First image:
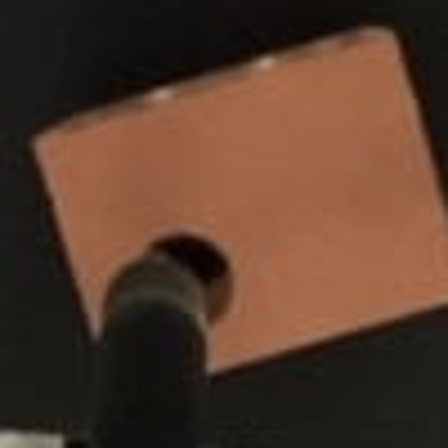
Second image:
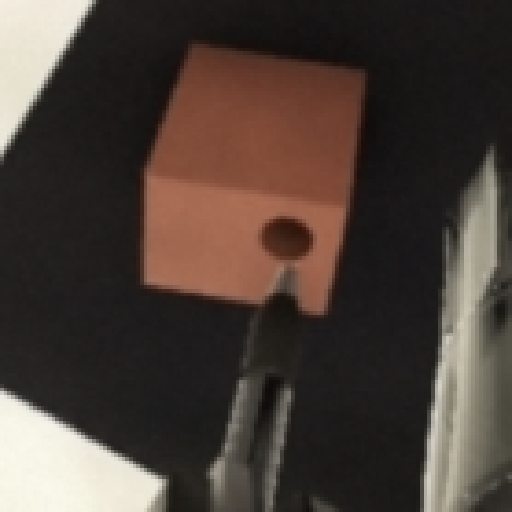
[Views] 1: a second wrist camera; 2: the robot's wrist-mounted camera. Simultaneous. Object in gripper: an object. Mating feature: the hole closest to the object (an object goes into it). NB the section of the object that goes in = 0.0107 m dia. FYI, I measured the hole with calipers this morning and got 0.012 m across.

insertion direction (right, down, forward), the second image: [0.16, -0.74, 0.65]
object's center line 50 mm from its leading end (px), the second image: [257, 428]
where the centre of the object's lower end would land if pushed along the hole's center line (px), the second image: [292, 253]
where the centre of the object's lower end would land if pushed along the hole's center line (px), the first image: [157, 259]
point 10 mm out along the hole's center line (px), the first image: [179, 298]
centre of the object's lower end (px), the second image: [289, 269]
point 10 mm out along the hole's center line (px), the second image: [280, 269]
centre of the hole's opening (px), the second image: [286, 239]
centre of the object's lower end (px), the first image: [155, 266]
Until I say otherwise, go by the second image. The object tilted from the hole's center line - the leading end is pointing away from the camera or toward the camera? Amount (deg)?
away, 5.4°
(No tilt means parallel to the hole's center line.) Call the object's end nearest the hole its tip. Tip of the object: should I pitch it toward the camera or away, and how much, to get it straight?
Toward, 5.4°
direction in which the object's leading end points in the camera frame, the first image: [0.02, -0.21, 0.98]
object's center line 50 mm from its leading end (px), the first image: [149, 392]
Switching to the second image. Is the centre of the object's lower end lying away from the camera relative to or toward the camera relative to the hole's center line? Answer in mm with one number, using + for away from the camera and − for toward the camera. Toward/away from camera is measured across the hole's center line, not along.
+3.7
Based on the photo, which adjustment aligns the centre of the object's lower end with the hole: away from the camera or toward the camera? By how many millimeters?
toward, 3.7 mm
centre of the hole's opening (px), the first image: [182, 285]
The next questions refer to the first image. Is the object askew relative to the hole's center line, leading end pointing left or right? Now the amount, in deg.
left, 2.4°
